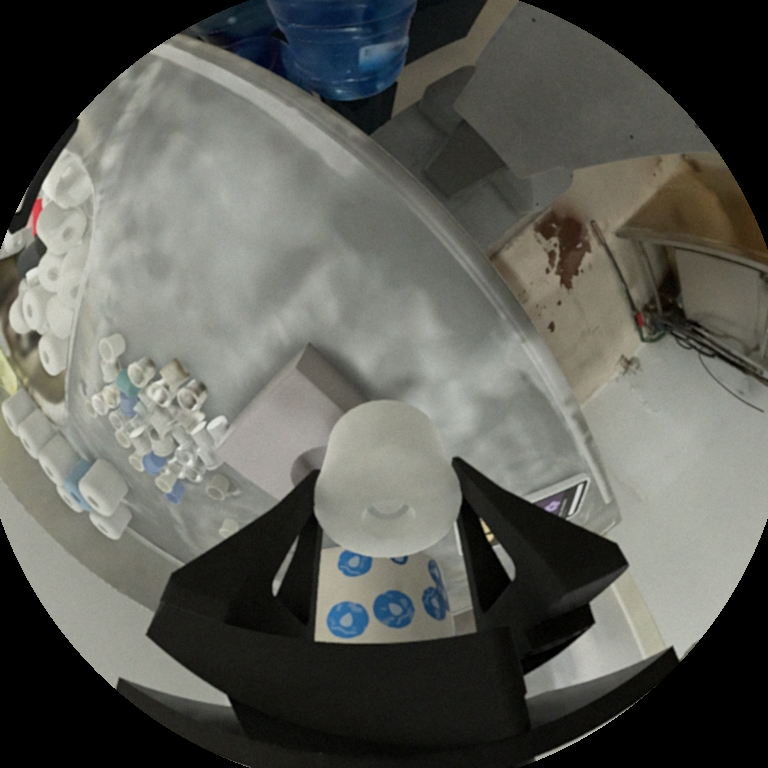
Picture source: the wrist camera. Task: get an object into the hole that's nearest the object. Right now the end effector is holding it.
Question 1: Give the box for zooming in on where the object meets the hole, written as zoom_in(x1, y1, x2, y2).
zoom_in(250, 320, 620, 690)
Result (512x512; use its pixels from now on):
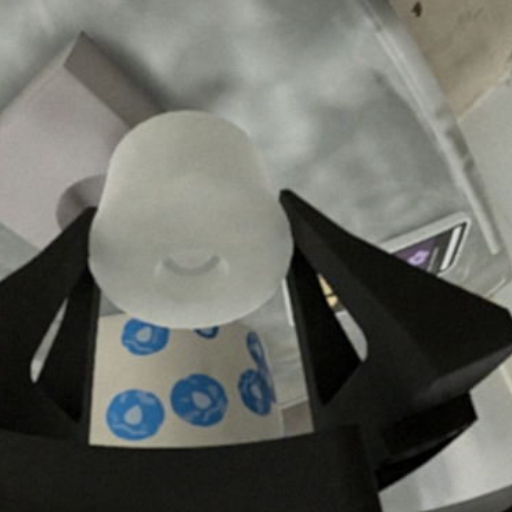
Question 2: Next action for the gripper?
Tilt the object's rear end 2.0° to the right and 8.3° further from the camera, pivoting on its leading end. Shift the object 27 mm to the left and 39 mm further from the camera. Then guide it straight in.
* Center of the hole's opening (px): (119, 222)
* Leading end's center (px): (186, 183)
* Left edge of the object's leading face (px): (108, 178)
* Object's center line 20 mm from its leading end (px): (188, 216)
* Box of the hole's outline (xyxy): [55, 173, 184, 261]
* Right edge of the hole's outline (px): (184, 225)
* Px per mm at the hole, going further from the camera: 1.5
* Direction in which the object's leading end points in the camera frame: [-0.03, -0.32, 0.95]
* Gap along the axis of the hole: 15 mm
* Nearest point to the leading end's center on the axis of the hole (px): (116, 248)
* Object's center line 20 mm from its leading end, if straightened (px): (190, 222)
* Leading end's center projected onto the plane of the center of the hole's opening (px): (184, 158)
